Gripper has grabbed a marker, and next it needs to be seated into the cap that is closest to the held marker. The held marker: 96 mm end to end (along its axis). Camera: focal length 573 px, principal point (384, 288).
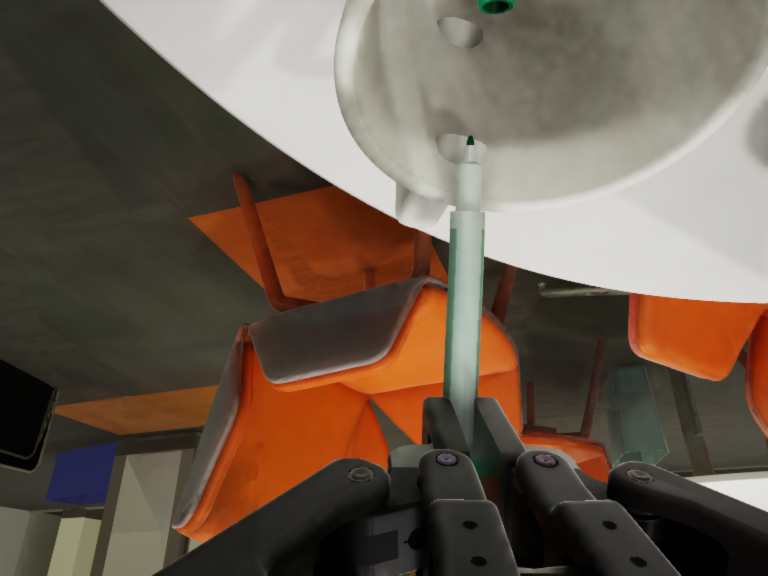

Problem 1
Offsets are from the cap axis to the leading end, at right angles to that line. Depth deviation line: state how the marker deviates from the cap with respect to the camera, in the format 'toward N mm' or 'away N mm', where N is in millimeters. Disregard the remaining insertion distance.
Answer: away 1.4 mm
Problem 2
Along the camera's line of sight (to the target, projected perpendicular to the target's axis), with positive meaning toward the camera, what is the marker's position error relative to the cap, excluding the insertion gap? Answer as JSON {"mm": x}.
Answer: {"mm": -1.4}
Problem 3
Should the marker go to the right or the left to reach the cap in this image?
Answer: The right
